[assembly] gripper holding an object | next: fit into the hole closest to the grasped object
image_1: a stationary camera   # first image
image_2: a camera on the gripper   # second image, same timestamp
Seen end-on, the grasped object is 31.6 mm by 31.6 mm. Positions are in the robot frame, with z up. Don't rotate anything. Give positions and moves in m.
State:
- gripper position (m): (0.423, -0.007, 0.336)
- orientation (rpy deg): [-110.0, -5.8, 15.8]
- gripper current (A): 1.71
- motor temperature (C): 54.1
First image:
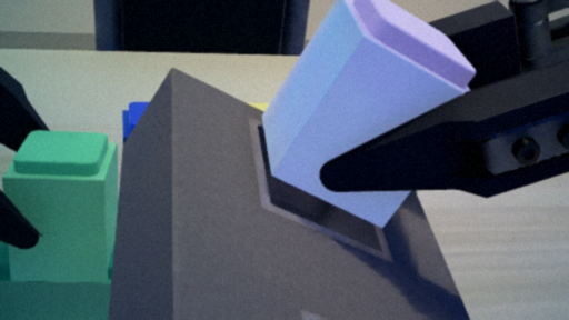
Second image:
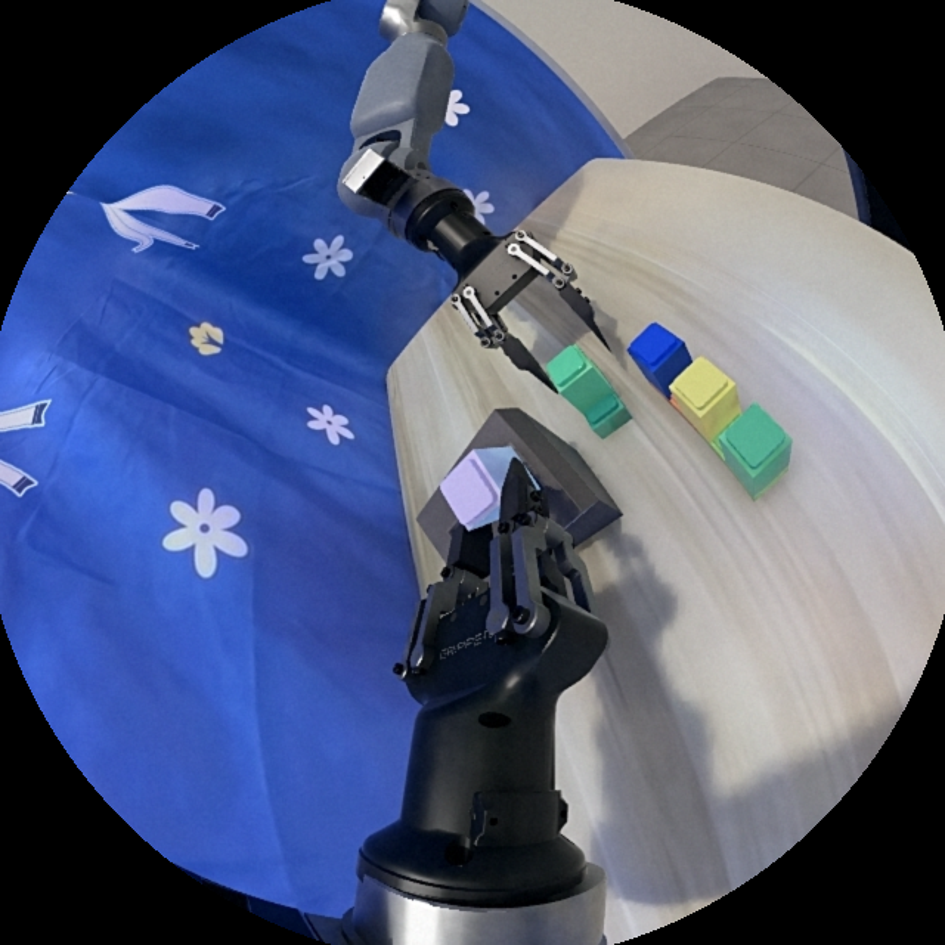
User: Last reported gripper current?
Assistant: 1.71 A
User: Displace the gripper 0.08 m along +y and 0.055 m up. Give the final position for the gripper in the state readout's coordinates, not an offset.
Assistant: (0.423, 0.073, 0.391)
